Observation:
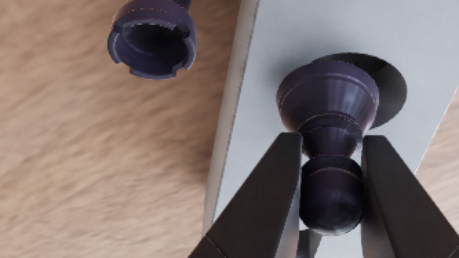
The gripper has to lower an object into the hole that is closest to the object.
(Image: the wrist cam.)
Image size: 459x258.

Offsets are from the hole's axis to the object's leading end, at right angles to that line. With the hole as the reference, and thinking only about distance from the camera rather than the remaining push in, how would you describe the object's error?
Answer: Closer to the camera than the target

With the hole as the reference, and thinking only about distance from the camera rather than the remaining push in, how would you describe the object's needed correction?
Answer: Further from the camera

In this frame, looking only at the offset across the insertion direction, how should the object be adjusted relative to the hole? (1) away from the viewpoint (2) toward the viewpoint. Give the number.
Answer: 1

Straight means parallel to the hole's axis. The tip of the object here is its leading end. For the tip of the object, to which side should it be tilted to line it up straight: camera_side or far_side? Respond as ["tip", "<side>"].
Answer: ["tip", "camera_side"]

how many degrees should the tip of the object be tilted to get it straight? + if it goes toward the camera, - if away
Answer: +4°

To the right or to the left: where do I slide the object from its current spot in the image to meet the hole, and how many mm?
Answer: To the right, 3.9 mm
